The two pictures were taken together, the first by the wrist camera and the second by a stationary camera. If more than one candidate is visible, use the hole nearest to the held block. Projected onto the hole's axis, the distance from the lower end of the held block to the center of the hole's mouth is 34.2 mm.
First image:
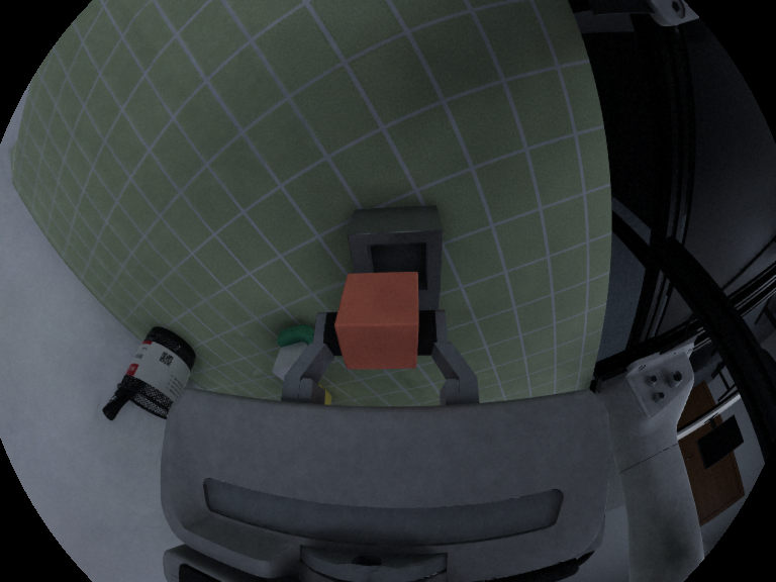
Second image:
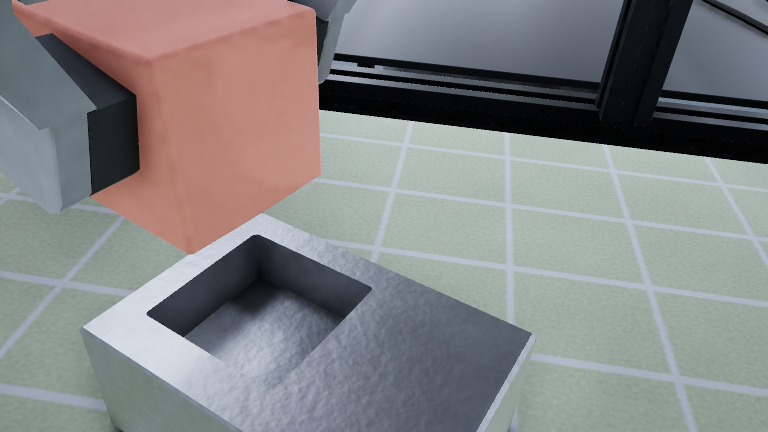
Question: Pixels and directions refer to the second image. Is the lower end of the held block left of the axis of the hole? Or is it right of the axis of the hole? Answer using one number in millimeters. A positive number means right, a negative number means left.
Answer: -10.6

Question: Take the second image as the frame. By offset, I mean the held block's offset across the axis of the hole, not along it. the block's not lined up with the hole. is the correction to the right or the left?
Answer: to the right

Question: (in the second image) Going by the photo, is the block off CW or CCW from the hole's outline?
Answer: It's off 2° CW.

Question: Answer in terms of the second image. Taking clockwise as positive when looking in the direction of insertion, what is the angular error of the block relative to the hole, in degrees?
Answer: 2°
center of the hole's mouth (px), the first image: [398, 268]
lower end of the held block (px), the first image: [384, 297]
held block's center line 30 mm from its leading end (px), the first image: [381, 344]
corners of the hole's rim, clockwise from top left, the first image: [366, 245], [428, 242], [427, 289], [373, 291]
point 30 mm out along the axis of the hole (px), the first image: [398, 301]
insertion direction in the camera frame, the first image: [0.03, -0.67, 0.74]
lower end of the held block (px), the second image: [197, 178]
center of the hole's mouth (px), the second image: [263, 300]
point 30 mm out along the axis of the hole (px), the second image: [254, 192]
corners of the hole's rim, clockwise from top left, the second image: [143, 313], [255, 232], [374, 288], [273, 392]
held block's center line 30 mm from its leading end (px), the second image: [175, 26]
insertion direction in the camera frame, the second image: [-0.06, 0.81, 0.58]
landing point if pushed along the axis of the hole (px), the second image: [216, 305]
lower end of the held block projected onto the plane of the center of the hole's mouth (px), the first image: [386, 259]
